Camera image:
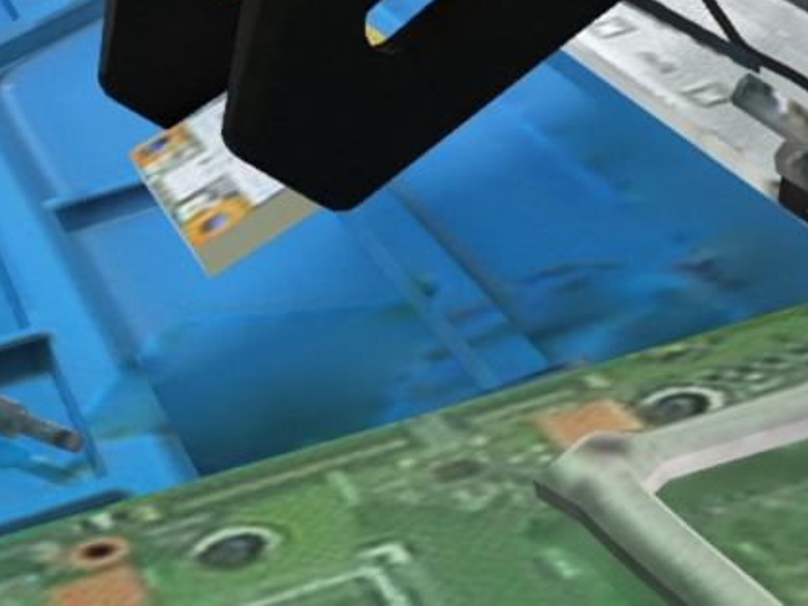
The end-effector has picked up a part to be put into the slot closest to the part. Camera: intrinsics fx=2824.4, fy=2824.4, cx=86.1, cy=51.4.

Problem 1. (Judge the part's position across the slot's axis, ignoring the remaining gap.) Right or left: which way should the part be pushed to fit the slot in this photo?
It should be pushed to the left.
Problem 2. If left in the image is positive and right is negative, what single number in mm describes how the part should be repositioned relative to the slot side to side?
+4.6 mm
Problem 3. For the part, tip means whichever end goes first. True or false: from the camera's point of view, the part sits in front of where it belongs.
True
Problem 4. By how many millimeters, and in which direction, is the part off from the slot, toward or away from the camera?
0.9 mm toward the camera
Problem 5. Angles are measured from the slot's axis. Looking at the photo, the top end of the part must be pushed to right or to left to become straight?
right
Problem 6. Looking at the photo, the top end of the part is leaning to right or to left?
left
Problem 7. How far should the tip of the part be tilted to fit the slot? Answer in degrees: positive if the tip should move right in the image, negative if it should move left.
-14°
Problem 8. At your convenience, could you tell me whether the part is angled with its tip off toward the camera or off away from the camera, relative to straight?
Away
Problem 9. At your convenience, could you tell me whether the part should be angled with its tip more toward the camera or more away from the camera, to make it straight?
Toward
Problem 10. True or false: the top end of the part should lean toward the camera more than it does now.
False
